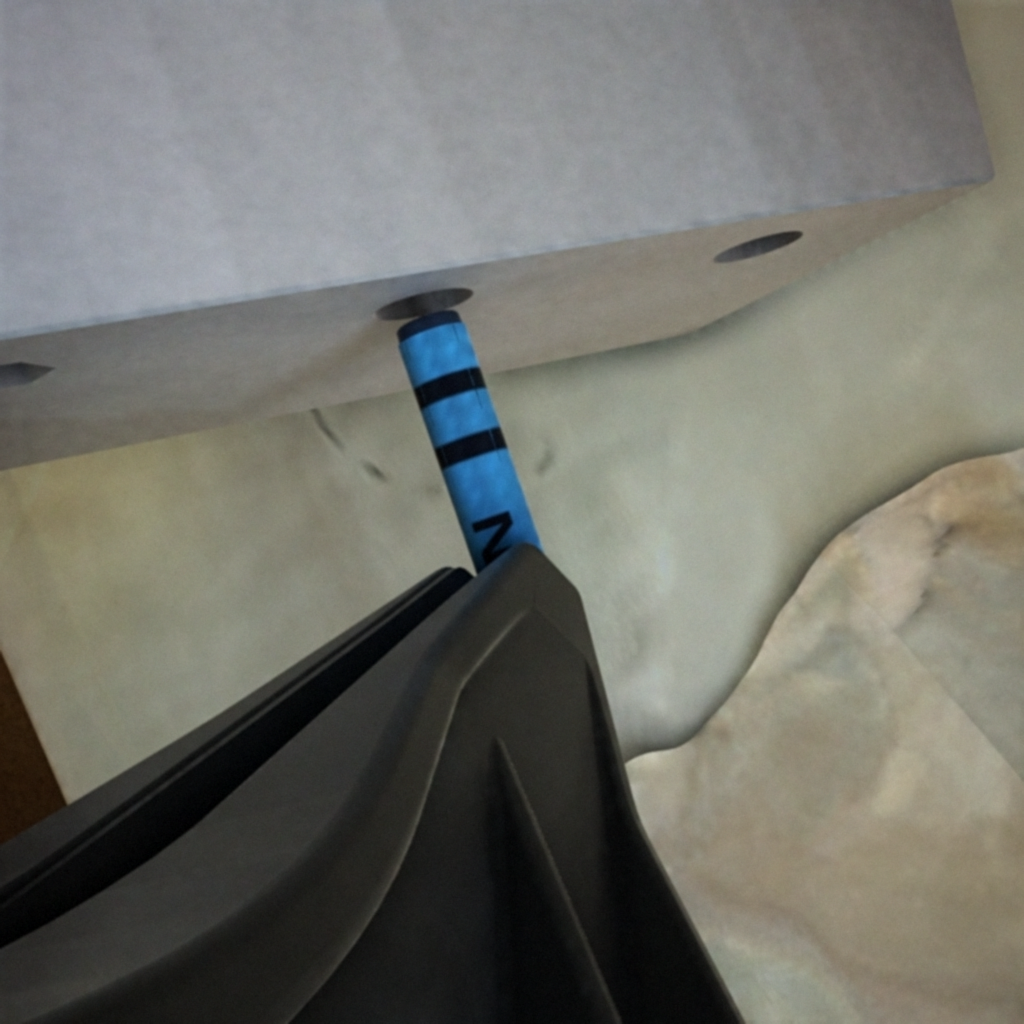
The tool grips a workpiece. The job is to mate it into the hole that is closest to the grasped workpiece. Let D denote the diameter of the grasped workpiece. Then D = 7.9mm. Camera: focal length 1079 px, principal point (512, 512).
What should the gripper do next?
Swing the workpiece's back end 5.0° to the left, pivoting on its leading end. Then push it straight in.
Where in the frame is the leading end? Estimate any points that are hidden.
(426, 320)
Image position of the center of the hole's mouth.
(423, 304)
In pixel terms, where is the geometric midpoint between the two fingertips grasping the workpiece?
(504, 579)
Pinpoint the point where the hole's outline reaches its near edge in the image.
(420, 293)
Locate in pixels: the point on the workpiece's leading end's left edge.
(394, 331)
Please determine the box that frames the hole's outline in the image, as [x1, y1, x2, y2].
[373, 288, 473, 320]
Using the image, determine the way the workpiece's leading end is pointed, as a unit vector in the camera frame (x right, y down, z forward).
[-0.33, -0.94, 0.01]
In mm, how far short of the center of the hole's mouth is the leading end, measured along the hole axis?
1.9 mm
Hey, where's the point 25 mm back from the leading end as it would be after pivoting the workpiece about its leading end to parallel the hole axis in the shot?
(480, 538)
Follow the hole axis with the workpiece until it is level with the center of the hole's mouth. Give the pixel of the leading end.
(422, 304)
